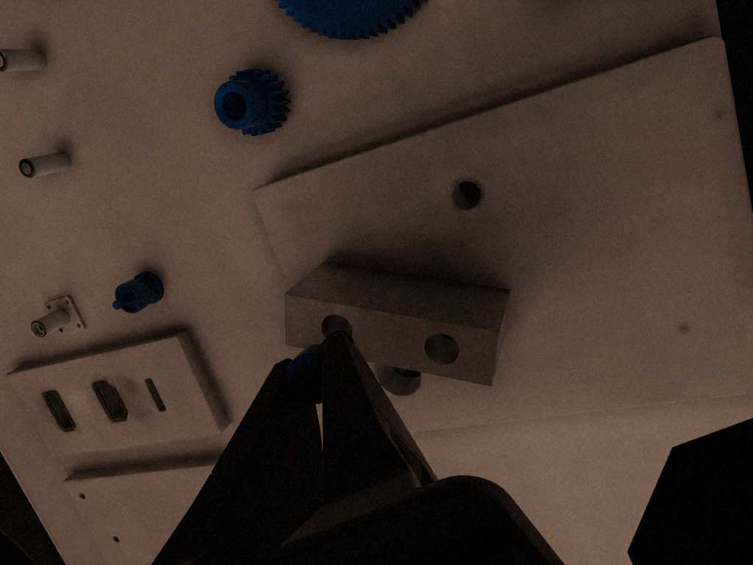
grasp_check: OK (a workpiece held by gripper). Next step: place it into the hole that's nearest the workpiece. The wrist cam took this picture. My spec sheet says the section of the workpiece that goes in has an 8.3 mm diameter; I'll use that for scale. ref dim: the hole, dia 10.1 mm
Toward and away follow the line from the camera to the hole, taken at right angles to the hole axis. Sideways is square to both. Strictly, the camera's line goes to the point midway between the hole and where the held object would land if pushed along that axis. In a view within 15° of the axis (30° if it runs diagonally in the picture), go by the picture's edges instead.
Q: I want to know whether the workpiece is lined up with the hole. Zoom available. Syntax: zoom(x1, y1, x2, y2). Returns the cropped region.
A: zoom(260, 270, 420, 430)
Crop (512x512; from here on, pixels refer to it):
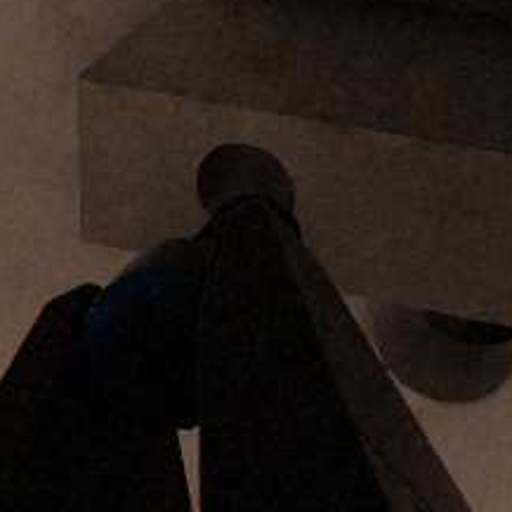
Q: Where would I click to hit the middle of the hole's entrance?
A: x=245, y=191
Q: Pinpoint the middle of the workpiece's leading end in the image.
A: x=257, y=237
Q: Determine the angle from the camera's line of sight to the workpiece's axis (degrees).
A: 23 degrees
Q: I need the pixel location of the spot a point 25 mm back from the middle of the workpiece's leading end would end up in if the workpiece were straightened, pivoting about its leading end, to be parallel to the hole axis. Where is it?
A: x=139, y=382
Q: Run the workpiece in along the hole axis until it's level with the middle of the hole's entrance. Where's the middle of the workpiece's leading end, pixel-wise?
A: x=304, y=179
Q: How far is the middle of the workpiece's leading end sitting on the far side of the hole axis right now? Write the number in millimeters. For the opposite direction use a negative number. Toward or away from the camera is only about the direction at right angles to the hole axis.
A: -5.3
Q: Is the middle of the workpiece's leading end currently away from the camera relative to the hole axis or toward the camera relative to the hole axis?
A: Toward
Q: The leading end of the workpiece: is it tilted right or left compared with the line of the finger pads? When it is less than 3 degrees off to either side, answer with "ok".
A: ok
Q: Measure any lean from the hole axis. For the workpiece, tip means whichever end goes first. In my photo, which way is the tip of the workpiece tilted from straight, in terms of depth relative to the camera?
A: Away from the camera
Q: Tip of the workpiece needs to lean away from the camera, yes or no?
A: No
